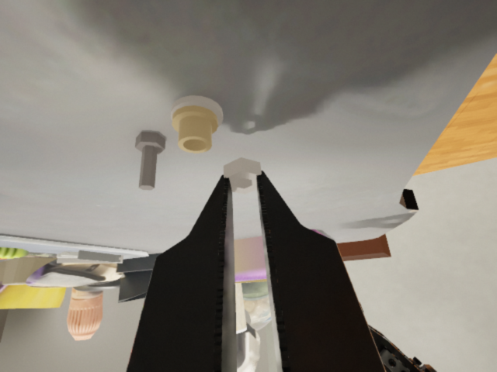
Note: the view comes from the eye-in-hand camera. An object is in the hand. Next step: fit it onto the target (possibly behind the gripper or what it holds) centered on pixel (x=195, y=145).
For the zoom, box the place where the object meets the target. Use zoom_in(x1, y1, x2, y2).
zoom_in(140, 60, 310, 230)
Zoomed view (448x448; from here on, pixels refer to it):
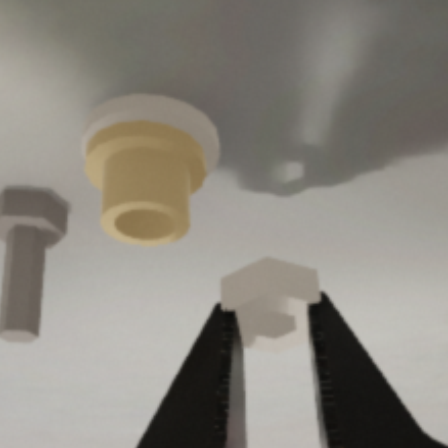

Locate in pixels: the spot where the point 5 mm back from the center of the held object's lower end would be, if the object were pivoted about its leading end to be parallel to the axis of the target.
[273, 329]

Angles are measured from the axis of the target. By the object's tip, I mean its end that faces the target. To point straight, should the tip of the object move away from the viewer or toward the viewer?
toward

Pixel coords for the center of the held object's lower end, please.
[270, 290]

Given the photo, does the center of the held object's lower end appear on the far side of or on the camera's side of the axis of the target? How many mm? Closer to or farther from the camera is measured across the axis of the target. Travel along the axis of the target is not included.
Far side, 5.1 mm

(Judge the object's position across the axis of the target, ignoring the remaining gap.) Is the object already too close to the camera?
No

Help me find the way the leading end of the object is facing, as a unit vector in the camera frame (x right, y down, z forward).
[-0.07, -0.84, 0.54]

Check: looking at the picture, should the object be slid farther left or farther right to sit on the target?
Farther left

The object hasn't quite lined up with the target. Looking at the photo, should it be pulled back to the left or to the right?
It should be pulled back to the left.

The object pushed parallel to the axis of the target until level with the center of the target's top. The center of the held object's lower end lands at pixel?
[268, 245]

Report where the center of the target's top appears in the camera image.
[145, 225]

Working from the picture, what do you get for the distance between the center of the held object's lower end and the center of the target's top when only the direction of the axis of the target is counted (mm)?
6.2 mm
